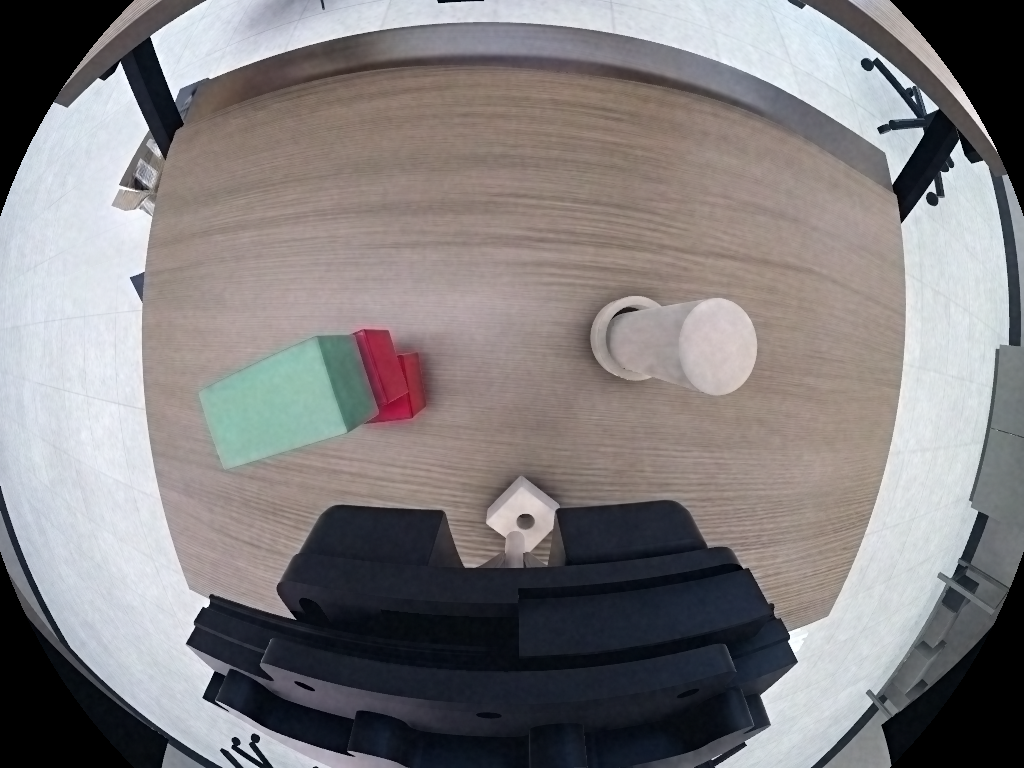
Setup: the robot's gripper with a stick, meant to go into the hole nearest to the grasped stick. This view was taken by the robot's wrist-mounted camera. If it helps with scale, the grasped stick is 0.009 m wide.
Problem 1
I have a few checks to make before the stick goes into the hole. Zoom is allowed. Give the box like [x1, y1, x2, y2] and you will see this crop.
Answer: [440, 480, 540, 580]
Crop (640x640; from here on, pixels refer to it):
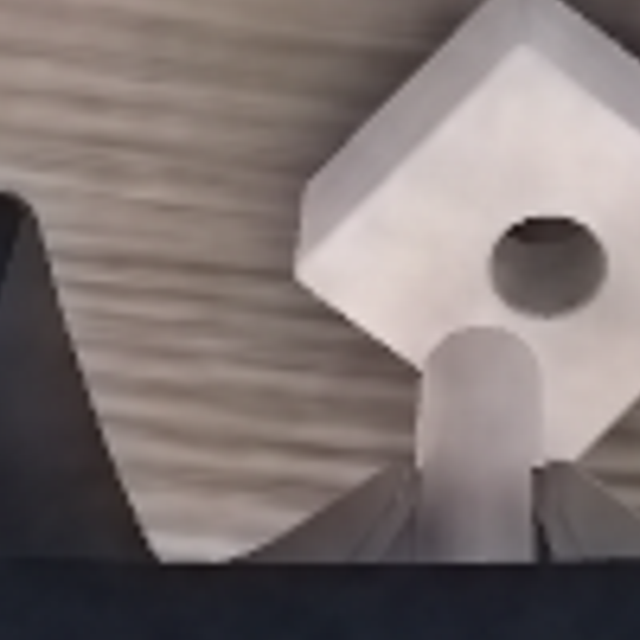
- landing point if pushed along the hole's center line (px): [480, 272]

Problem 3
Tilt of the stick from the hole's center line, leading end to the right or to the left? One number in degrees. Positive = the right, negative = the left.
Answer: 1
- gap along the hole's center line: 16.6 mm
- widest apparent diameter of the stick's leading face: 120 px
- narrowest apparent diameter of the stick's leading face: 105 px

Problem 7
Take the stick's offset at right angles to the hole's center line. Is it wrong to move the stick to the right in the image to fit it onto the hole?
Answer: No

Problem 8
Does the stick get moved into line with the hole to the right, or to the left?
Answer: right

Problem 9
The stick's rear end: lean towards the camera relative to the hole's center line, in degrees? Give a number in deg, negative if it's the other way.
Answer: 6
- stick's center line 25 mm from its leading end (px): [479, 531]
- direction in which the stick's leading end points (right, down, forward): [0.02, -0.02, 1.00]
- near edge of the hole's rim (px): [545, 218]
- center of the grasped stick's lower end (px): [481, 376]

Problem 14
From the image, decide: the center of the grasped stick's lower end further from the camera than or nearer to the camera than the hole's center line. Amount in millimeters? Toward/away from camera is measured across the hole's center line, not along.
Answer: 0.0 mm
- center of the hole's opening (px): [548, 269]
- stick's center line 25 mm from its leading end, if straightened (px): [485, 566]
